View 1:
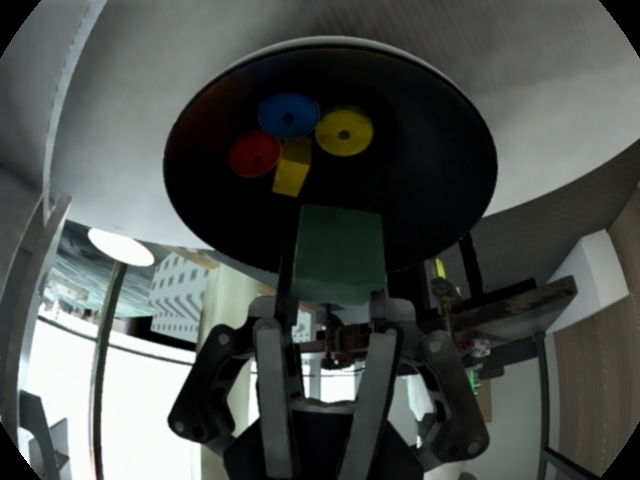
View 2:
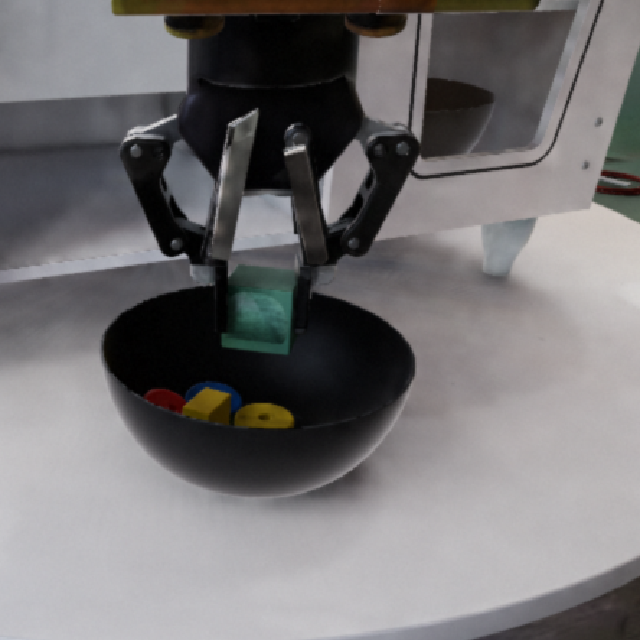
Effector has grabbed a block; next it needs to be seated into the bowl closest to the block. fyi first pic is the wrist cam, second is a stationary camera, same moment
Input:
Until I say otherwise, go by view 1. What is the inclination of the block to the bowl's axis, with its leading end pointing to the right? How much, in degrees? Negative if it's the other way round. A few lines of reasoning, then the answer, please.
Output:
Leading end at (336, 225)
30 mm back along its center line: (334, 282)
If it were straight, that would be at (336, 282)
The difference has a component of 2.3 px to the left
At about 2.24 px/mm, that's 2.3 / 2.24 = 1.0 mm
Its rear end leans asin(1.0 / 30) = 2° that way, so its leading end points to the right
Answer: +2
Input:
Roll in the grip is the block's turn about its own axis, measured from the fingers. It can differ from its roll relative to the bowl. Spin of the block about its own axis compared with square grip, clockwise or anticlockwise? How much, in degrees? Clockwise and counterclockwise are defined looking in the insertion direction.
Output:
Clockwise, 14°
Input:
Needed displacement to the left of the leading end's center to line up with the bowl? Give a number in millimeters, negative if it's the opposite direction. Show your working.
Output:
Leading end at (336, 225), bowl at (330, 219)
Gap along the axis ≈ 3.8 mm
Pushed straight in, it lands at (336, 219)
Its miss has a component of 5.6 px to the right
Scale that way ≈ 1.96 px/mm
Offset = 5.6 / 1.96 = 2.9 mm
Answer: +2.9
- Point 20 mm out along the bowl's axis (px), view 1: (330, 254)
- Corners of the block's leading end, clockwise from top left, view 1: (302, 202), (381, 213), (362, 244), (297, 236)
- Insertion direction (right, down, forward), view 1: [0.02, -0.87, 0.50]
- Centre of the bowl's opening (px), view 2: (255, 344)
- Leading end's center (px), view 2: (261, 339)
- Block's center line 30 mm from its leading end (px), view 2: (263, 287)
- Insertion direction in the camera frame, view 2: [-0.01, 0.84, 0.55]
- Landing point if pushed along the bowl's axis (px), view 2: (260, 345)
